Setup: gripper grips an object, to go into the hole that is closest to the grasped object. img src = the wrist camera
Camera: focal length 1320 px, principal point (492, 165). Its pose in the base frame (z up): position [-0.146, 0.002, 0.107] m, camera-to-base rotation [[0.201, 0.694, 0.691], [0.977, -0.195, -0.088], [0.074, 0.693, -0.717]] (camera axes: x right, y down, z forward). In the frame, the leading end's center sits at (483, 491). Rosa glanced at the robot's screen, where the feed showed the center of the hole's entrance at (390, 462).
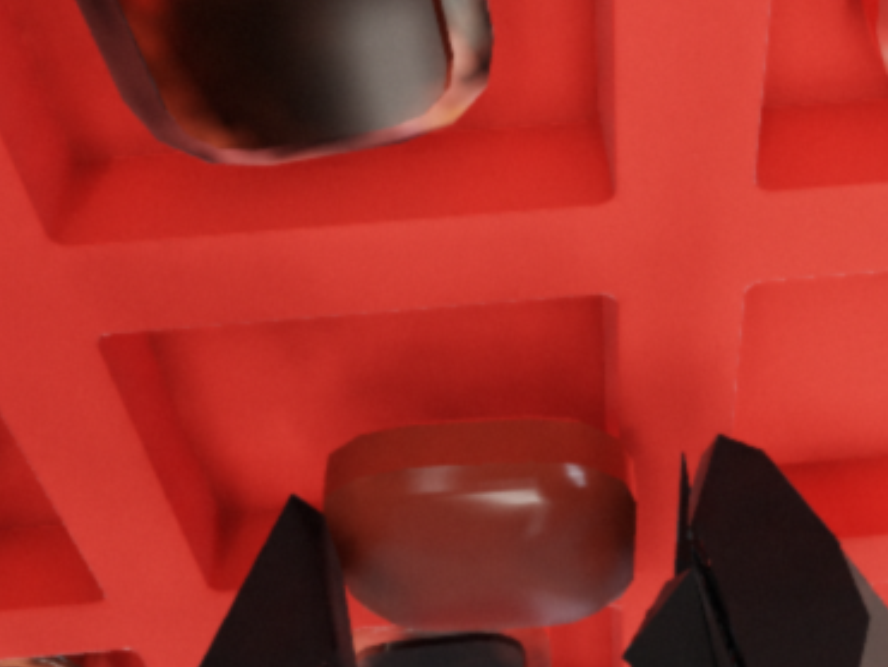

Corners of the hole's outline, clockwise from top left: (92, 338), (624, 286), (621, 559), (207, 600)
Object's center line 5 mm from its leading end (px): (484, 533)
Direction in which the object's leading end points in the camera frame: [-0.02, -0.77, 0.64]
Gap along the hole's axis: 2.8 mm
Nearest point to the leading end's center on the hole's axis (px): (390, 484)
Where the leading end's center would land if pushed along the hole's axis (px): (482, 469)
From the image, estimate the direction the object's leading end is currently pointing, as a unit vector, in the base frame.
[-0.09, 0.07, -0.99]
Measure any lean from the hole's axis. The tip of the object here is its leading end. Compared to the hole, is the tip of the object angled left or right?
Right.
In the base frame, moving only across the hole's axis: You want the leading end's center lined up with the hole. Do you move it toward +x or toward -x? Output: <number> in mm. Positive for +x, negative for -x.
-4.6
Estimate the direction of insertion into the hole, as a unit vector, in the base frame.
[0.00, 0.00, -1.00]
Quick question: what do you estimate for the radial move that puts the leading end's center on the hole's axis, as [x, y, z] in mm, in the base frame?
[-4.6, -9.5, 0.0]
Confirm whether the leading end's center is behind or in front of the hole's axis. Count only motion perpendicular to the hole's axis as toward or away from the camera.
Behind
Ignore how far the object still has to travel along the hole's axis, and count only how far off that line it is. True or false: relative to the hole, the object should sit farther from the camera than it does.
False
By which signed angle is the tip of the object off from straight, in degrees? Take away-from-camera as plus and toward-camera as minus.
-6°
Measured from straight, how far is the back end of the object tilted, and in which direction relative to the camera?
6°, away from the camera
